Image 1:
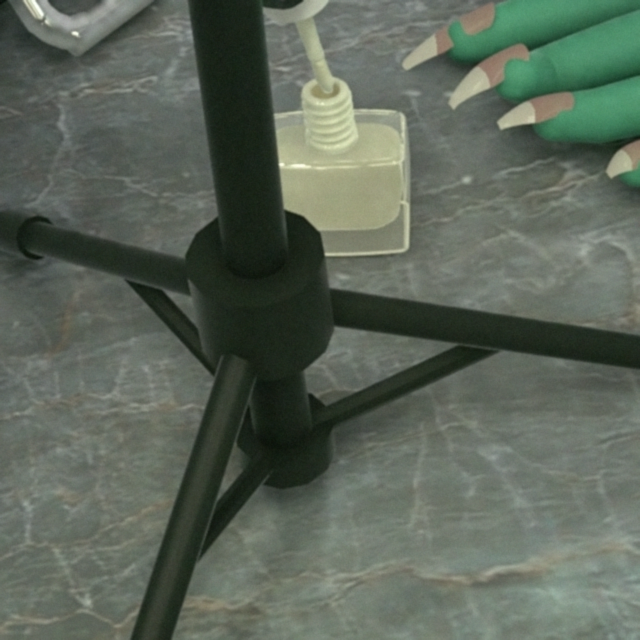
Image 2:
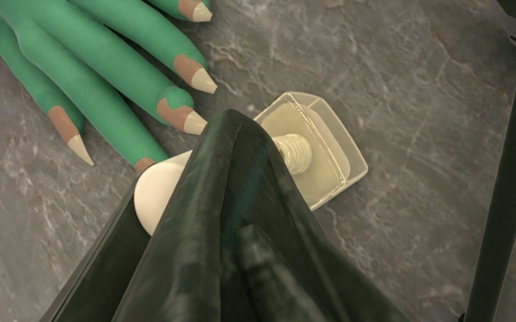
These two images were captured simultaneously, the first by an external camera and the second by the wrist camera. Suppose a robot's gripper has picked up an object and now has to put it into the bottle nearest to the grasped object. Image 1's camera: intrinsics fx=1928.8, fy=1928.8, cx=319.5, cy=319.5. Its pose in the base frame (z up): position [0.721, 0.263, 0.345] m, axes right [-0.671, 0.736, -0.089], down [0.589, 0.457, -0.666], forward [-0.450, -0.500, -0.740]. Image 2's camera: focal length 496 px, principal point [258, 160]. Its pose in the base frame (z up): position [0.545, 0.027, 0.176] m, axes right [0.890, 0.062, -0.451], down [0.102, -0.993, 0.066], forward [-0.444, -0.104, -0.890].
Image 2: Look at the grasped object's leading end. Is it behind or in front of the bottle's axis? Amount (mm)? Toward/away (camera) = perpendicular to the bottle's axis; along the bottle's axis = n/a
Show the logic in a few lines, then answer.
Image 2: leading end at [277, 146], bottle at [274, 157]
Image 1: leading end at [328, 90], bottle at [325, 90]
Let g be the gap along the axis, d the offset away from image 2's camera, and s the offset downward in image 2
s ≈ -3.1 mm
In image 2 it looks -1.4 mm out along the axis: 0.43 g + 0.9 d + 0.02 s = -1.4
In image 1 it looks -0.1 mm out along the axis: 0.75 g + 0.54 d + 0.38 s = -0.1
Solving: g = 3.8 mm, d = -3.3 mm
Answer: In front, 3.3 mm
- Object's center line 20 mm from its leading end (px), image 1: [305, 24]
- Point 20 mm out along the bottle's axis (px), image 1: [317, 23]
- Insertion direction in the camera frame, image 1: [0.09, 0.67, 0.74]
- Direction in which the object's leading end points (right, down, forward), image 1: [0.26, 0.65, 0.71]
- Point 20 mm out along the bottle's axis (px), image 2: [240, 162]
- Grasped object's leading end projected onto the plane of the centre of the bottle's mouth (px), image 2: [283, 146]
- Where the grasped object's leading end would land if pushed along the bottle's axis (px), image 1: [329, 102]
